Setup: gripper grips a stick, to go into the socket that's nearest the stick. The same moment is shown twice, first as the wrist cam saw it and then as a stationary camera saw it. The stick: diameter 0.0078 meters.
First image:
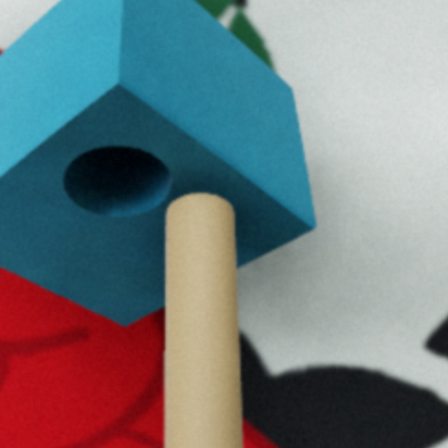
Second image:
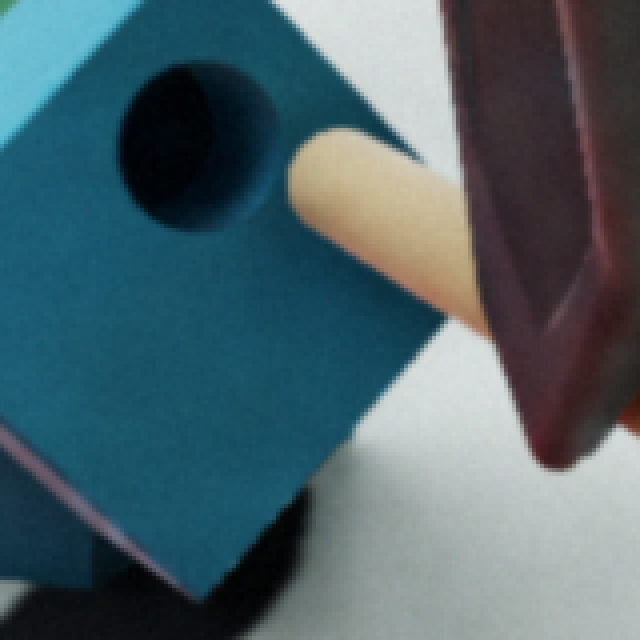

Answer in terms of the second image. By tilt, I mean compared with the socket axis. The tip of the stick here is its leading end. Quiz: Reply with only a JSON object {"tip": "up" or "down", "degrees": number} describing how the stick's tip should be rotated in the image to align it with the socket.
{"tip": "down", "degrees": 6}
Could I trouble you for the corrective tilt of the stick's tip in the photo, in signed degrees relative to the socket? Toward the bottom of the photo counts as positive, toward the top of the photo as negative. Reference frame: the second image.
+6°
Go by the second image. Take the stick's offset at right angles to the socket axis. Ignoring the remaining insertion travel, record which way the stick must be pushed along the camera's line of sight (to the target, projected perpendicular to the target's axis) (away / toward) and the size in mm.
Toward, 9.8 mm
